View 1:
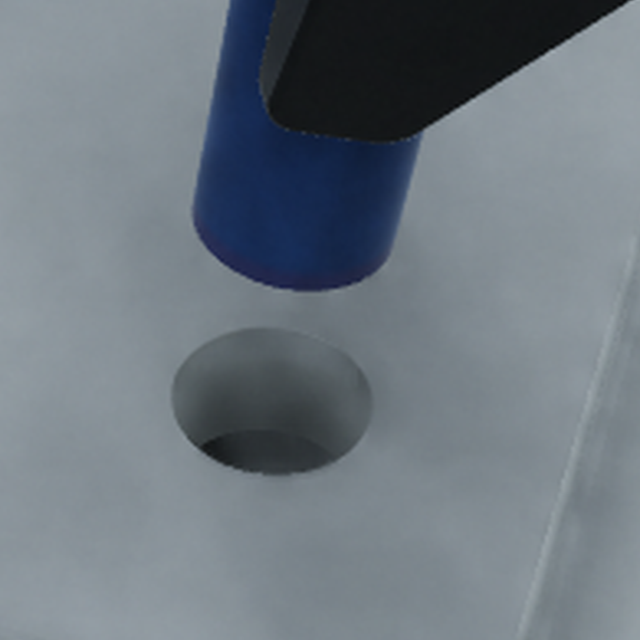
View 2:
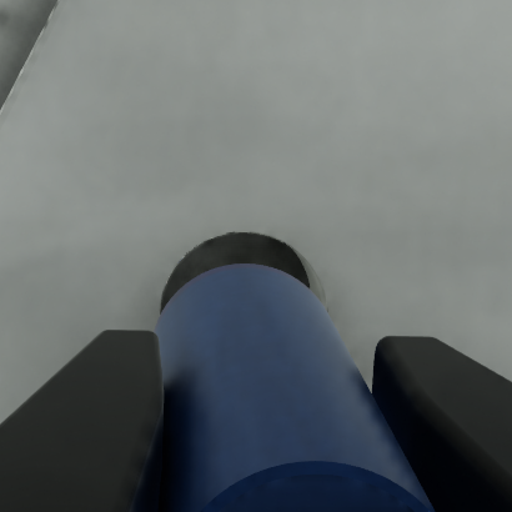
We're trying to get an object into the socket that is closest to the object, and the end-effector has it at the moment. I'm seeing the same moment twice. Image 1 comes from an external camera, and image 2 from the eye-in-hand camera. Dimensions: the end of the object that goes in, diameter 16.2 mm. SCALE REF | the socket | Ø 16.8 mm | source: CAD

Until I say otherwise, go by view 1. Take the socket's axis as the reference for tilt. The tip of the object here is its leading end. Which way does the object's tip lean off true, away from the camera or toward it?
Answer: Toward
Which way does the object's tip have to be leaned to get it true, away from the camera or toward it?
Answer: Away
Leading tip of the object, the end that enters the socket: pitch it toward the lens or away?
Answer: Away
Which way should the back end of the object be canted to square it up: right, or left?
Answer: It should be canted left.
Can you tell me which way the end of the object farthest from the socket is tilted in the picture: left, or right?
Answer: Right
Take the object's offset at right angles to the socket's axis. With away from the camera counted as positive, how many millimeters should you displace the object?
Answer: 1.5 mm
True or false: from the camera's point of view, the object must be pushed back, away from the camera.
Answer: True
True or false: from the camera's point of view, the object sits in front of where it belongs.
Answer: True
